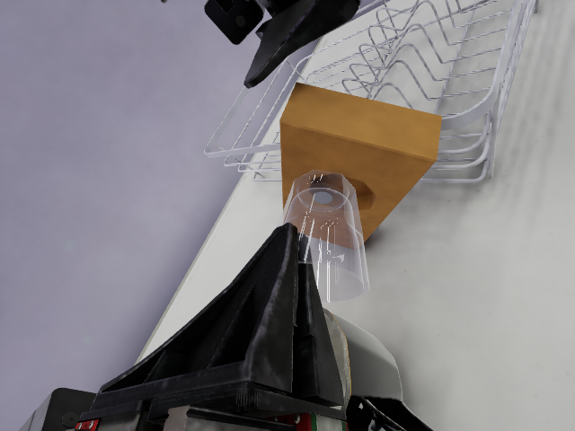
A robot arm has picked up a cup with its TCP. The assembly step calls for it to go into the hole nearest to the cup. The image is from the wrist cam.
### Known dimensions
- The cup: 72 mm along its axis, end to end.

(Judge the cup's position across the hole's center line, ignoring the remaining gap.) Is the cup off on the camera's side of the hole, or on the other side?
the camera's side
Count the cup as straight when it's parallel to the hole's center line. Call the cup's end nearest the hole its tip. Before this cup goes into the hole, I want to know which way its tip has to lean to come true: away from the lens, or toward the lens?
Toward the lens
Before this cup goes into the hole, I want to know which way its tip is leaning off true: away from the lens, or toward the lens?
Away from the lens
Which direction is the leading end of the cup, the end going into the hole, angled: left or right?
left
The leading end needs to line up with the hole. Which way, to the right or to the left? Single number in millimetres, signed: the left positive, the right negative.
-13.9
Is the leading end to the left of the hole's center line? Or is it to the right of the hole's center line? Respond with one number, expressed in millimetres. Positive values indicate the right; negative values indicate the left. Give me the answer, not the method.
-13.9
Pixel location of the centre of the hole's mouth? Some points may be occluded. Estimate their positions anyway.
(341, 194)
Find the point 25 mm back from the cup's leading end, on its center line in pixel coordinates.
(319, 219)
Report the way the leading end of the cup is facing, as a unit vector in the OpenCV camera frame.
[0.15, -0.81, 0.56]
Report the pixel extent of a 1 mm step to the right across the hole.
1.3
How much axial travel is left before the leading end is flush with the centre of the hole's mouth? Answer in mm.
5.5 mm
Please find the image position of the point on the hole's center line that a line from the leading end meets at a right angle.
(339, 200)
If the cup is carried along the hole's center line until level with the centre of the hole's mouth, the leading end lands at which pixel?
(324, 185)
